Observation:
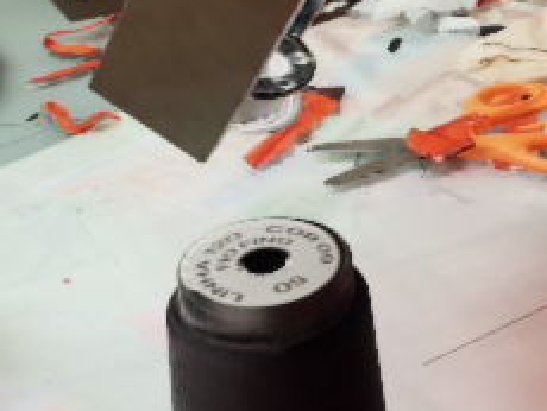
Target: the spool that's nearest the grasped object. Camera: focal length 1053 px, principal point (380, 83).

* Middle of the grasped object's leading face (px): (243, 96)
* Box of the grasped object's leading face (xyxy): [183, 60, 301, 136]
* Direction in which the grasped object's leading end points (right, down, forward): [-0.26, 0.78, 0.57]
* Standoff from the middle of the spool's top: 3.0 cm
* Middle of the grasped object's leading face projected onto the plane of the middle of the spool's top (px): (256, 239)

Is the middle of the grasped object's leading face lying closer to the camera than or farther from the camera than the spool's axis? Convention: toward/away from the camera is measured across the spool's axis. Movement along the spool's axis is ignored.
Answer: Farther

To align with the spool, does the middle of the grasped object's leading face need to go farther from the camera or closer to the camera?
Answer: Closer

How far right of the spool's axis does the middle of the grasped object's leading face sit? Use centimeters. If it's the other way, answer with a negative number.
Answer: -0.1

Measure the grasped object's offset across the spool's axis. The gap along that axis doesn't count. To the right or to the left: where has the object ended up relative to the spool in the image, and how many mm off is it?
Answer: To the left, 1 mm

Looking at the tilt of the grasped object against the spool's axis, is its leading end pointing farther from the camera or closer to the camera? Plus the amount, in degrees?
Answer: Farther, 15 degrees

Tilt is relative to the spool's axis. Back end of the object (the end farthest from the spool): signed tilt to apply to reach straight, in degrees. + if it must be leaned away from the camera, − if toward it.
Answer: 15°
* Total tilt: 21 degrees
